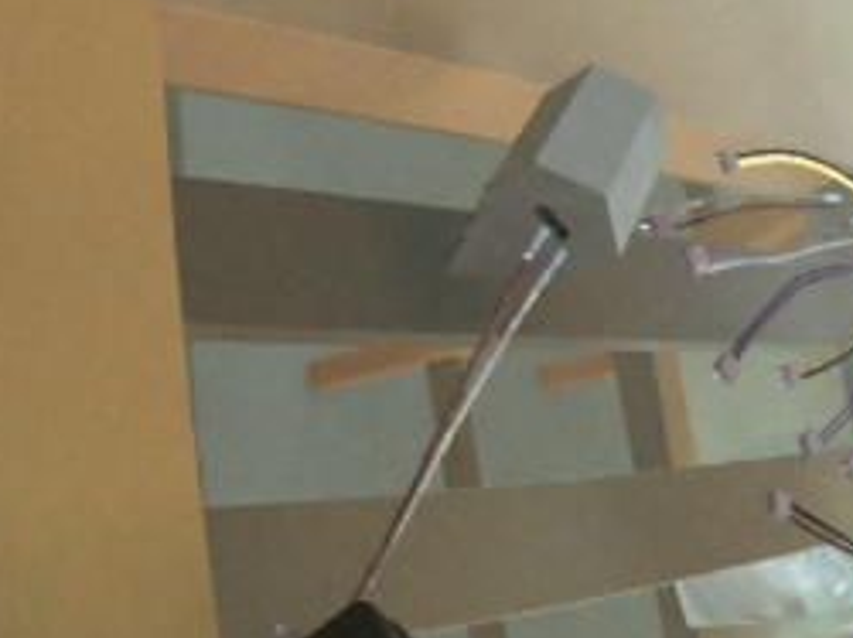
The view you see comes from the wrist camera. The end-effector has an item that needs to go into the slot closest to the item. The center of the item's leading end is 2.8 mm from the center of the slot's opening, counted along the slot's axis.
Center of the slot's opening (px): (551, 222)
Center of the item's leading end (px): (554, 238)
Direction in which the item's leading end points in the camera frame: [0.46, -0.71, 0.54]
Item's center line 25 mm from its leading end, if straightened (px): (495, 346)
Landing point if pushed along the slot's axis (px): (560, 227)
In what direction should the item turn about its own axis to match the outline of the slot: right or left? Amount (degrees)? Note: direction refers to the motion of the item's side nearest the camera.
Unclear from this view: probably between 12° left and 18° right. I'd look again from closer, or from another side.
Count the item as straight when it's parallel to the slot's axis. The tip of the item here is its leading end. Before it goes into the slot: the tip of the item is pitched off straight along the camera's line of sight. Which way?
Toward the lens
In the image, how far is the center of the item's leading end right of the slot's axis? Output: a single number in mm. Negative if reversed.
1.6
